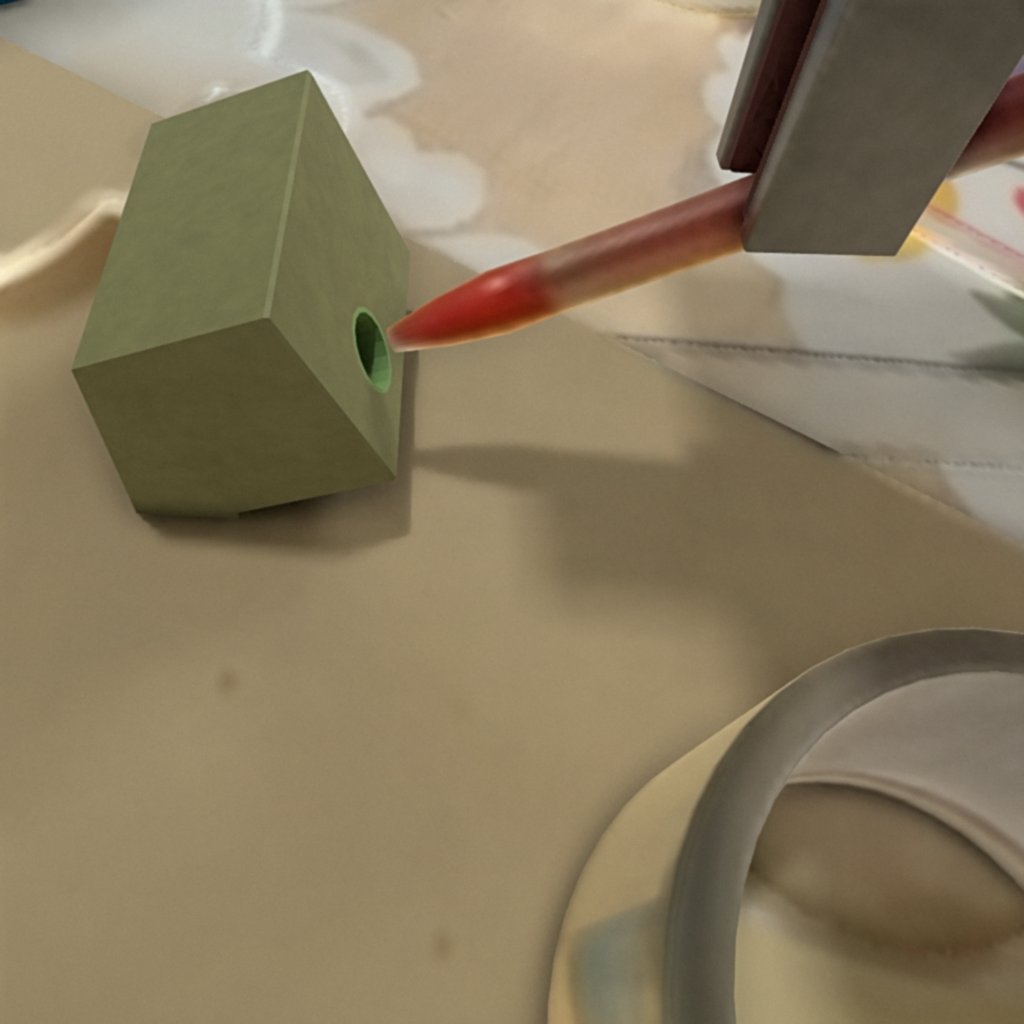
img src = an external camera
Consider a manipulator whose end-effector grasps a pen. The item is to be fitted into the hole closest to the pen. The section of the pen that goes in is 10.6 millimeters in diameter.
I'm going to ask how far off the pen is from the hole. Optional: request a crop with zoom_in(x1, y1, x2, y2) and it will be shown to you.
zoom_in(290, 110, 640, 460)
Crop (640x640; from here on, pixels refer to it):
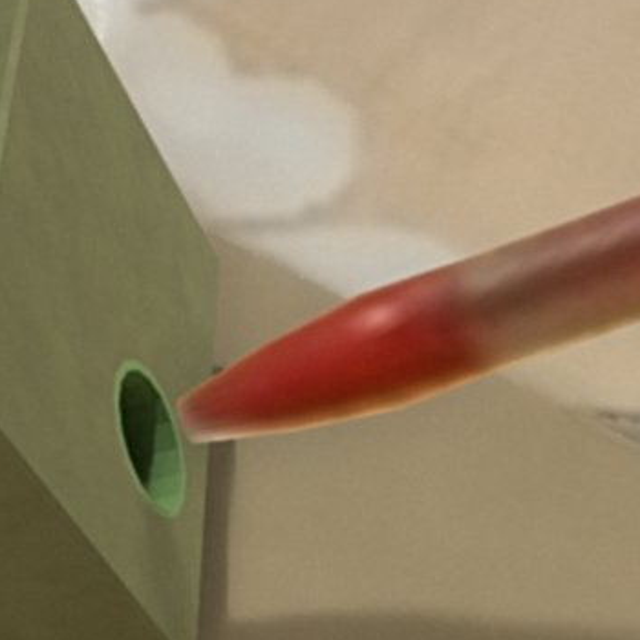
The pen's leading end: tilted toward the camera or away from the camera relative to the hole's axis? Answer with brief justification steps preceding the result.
If it were straight, the pen would be seen about 70° from end-on
It's seen about 68° from end-on
Its back end leans 70 - 68 = 2° toward the camera, so its leading end points away from the camera
Final answer: away
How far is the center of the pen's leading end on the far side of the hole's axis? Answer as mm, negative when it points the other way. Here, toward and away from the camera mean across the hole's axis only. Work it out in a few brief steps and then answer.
Leading end at [188, 420], hole at [151, 439]
Gap along the axis ≈ 4.3 mm
Pushed straight in, it lands at [146, 431]
Its miss has a component of 2.7 px toward the camera
Scale that way ≈ 3.88 px/mm
Offset = 2.7 / 3.88 = 0.7 mm
Final answer: -0.7
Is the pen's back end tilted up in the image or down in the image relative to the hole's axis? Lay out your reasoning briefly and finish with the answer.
Leading end at [188, 420]
30 mm back along its center line: [488, 312]
If it were straight, that would be at [499, 342]
The difference has a component of 31.6 px up in the image
At about 11.71 px/mm, that's 31.6 / 11.71 = 2.7 mm
Its back end leans asin(2.7 / 30) = 5° that way, so its leading end points down in the image
Final answer: up
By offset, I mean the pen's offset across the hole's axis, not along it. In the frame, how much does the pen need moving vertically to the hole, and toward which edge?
0.8 mm, toward the bottom edge
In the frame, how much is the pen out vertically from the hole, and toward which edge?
0.8 mm, toward the top edge
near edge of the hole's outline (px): [125, 446]
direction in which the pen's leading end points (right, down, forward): [-0.92, 0.25, 0.31]
